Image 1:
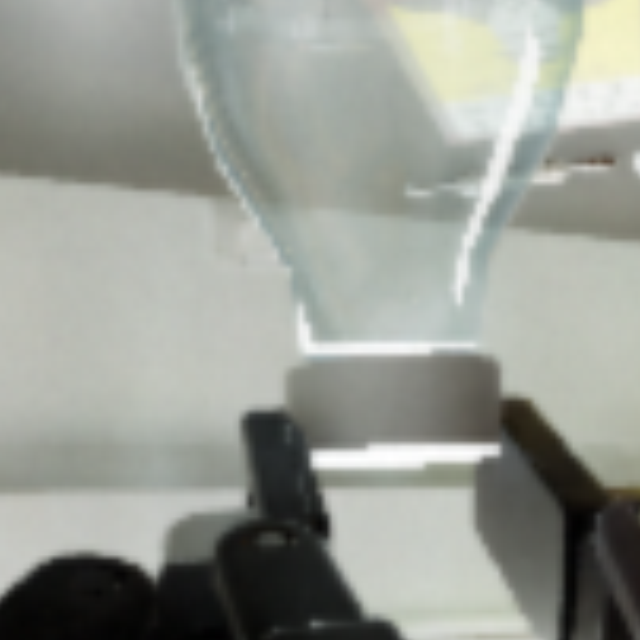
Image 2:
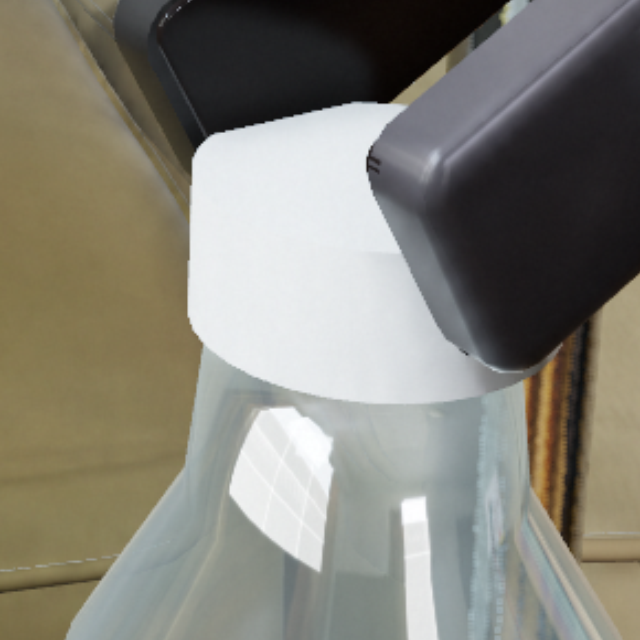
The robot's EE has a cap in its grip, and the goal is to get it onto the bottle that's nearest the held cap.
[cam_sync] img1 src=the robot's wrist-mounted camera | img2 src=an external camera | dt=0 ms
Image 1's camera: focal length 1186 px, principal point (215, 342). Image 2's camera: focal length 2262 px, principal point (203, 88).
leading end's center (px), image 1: (390, 370)
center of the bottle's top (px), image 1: (391, 352)
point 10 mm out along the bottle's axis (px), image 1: (395, 423)
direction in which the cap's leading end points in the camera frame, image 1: [-0.03, -0.98, 0.18]
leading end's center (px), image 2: (375, 312)
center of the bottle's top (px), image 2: (362, 353)
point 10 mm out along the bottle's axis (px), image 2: (367, 237)
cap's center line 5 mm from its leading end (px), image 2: (379, 255)
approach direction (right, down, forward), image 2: [-0.02, 0.93, 0.36]
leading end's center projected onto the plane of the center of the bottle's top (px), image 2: (373, 345)
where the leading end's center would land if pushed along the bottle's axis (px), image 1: (389, 350)
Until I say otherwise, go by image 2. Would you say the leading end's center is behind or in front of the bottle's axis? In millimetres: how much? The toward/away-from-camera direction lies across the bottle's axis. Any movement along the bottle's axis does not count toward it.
behind, 2 mm
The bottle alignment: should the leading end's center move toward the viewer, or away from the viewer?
toward
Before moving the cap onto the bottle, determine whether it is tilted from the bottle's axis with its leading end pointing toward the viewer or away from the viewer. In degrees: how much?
0°
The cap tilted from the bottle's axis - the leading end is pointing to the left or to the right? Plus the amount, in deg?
left, 1°
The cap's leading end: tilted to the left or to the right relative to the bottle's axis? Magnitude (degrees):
left, 1°
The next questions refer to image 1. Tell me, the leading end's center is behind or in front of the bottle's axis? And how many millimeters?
in front, 2 mm
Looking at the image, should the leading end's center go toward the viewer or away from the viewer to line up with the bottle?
away
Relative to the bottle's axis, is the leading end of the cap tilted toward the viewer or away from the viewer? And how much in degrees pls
away, 1°
